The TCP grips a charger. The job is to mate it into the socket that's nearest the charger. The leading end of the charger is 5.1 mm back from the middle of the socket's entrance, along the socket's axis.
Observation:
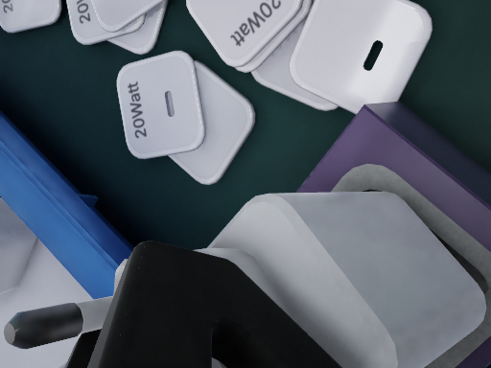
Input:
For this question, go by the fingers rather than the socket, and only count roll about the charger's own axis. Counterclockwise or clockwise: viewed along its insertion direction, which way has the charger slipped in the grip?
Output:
It has slipped clockwise in the grip.
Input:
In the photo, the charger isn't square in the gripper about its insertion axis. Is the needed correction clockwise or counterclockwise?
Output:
Counterclockwise
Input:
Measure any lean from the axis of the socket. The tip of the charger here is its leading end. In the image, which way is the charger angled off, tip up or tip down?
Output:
Tip down
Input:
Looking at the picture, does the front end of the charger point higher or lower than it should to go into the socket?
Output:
lower
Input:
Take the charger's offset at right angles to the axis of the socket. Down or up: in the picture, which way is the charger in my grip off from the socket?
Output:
up
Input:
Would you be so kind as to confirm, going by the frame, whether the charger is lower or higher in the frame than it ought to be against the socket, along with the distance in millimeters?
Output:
Higher, 1.5 mm
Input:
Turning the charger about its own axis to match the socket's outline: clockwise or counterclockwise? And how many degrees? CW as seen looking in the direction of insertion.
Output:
4.9° counterclockwise
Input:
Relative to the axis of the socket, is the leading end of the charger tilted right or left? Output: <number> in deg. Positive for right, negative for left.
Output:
10.7
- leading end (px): [383, 290]
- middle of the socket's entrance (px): [380, 288]
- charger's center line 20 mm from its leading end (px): [337, 306]
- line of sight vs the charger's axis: 25.7°
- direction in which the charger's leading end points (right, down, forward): [0.61, 0.00, 0.80]
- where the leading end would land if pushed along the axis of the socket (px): [388, 283]
